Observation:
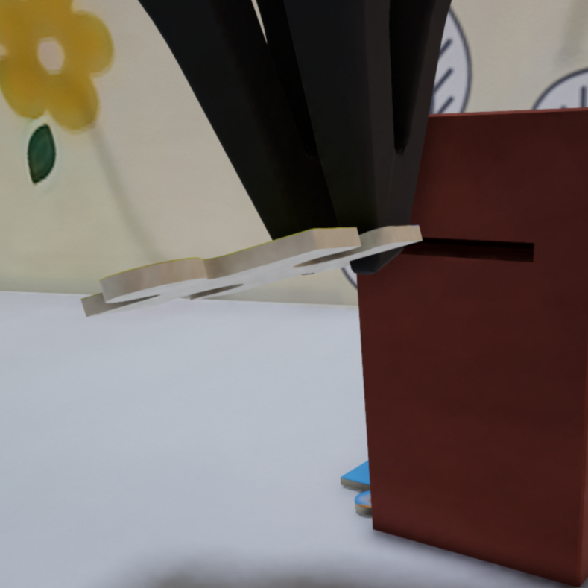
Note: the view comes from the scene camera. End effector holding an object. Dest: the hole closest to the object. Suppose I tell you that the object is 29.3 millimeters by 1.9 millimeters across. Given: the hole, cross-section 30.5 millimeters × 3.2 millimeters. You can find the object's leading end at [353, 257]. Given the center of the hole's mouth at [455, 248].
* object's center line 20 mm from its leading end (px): [285, 265]
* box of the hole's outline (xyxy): [385, 235, 533, 262]
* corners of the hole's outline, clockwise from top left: [385, 235], [533, 243], [533, 262], [386, 252]
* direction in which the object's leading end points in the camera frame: [0.35, -0.26, 0.90]

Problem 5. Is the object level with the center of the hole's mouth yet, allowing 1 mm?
no
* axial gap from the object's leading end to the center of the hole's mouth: 33.3 mm
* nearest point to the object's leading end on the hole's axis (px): [342, 282]
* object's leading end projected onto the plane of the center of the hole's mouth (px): [466, 227]

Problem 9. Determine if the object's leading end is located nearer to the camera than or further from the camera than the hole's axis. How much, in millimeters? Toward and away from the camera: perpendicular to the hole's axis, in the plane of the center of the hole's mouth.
nearer, 3.3 mm

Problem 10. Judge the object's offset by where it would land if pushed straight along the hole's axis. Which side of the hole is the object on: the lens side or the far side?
the lens side

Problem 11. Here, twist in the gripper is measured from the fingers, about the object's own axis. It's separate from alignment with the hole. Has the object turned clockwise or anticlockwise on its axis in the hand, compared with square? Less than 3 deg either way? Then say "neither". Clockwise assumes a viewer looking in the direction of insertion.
anticlockwise

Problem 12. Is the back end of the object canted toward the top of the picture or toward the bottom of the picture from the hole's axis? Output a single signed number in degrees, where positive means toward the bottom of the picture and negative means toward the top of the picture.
-3

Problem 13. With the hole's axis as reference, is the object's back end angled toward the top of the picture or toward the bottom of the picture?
up

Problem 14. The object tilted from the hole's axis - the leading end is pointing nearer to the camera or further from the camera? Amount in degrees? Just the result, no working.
further, 14 deg

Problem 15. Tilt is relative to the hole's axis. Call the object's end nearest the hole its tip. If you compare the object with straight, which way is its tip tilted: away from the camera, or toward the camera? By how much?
Away from the camera, 14 degrees

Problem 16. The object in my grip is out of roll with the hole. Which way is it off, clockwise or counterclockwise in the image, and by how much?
Counterclockwise, by 16°.

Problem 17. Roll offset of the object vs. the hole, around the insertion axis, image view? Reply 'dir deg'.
ccw 16
